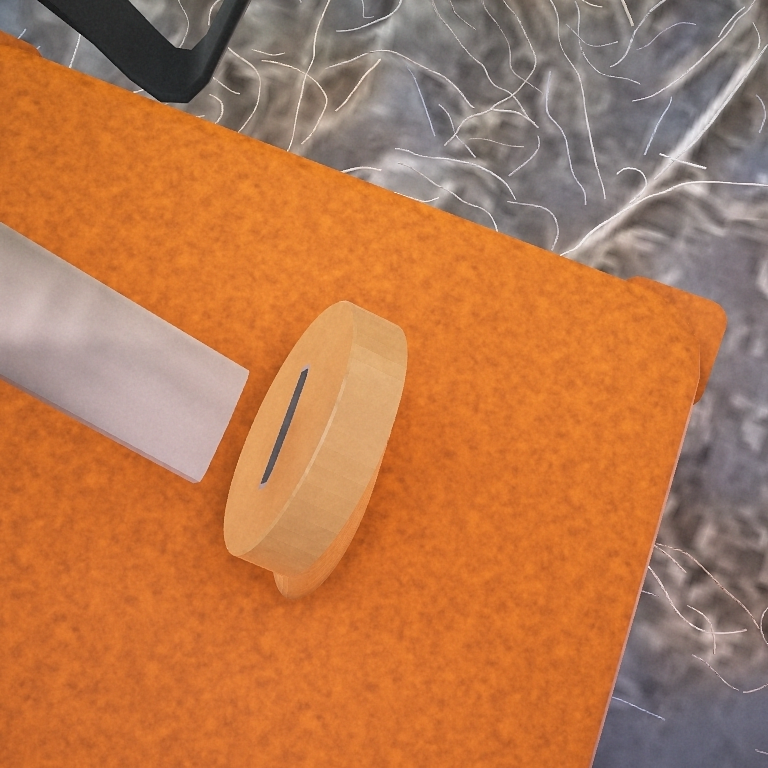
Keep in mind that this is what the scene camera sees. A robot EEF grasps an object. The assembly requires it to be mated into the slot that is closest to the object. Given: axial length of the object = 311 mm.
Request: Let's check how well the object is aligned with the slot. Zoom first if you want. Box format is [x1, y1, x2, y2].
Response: [0, 230, 460, 690]
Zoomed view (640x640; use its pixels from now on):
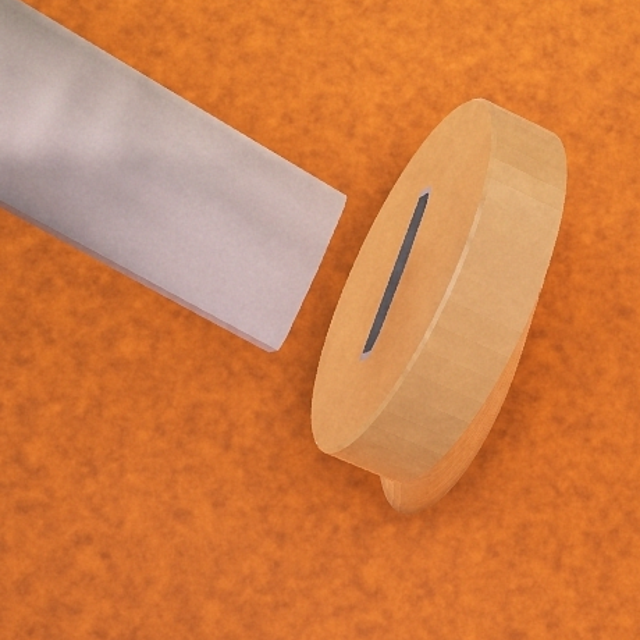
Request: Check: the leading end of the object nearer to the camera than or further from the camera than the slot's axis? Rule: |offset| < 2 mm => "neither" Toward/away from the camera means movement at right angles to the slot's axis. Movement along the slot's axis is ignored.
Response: nearer
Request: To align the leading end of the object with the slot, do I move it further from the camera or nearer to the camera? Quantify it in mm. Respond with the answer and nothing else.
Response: 10.0 mm further
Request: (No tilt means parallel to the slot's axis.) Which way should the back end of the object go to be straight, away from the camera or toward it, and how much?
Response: Away from the camera, 7.2 degrees.
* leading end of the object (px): (311, 273)
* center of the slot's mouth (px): (397, 271)
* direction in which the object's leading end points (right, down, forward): [0.77, 0.49, 0.41]
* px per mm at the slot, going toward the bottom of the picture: 5.9
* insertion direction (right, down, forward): [0.86, 0.41, 0.30]
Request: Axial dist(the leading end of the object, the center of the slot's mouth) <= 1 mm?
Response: no
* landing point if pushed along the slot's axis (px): (396, 311)
